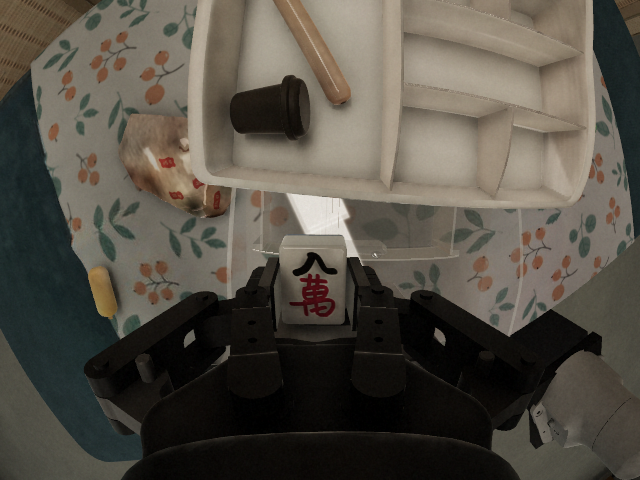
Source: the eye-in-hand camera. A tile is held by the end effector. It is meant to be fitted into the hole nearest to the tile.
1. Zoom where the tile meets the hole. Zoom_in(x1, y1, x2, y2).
zoom_in(200, 200, 380, 380)
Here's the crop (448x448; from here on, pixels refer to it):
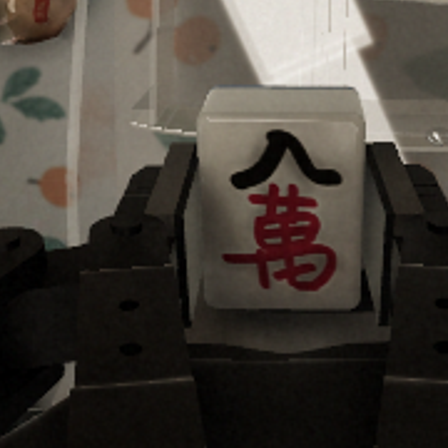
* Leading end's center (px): [283, 286]
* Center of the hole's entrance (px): [334, 288]
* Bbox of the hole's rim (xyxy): [256, 267, 420, 311]
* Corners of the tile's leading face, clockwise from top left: [217, 262], [353, 264], [358, 312], [205, 310]
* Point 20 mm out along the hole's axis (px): [338, 205]
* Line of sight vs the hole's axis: 65.5 degrees
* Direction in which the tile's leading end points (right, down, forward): [0.00, 0.96, 0.28]
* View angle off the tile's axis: 60.1 degrees
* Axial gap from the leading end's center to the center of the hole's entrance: 2.6 mm
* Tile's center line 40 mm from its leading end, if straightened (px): [287, 107]
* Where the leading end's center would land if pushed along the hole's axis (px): [283, 297]
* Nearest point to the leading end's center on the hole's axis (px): [335, 278]
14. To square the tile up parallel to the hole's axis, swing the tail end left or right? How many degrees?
Right, 1.1 degrees
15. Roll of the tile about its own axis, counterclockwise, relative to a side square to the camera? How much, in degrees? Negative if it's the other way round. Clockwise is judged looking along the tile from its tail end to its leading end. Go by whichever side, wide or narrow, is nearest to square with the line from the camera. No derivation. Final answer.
-2.1
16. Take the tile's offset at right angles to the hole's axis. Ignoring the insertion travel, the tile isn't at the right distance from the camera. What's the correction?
Move it farther from the camera.
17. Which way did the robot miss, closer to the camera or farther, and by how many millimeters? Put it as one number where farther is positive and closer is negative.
-5.4 mm
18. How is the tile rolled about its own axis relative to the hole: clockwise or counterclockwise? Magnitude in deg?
Clockwise, 2.4 degrees
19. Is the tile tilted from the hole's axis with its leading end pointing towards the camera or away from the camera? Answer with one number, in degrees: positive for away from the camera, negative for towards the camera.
5.5
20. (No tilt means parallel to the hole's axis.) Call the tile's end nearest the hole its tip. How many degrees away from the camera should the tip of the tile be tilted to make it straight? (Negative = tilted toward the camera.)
-5.5°
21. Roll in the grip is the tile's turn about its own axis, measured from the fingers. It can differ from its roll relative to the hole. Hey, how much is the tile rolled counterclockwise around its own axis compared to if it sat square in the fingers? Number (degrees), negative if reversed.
-2.3
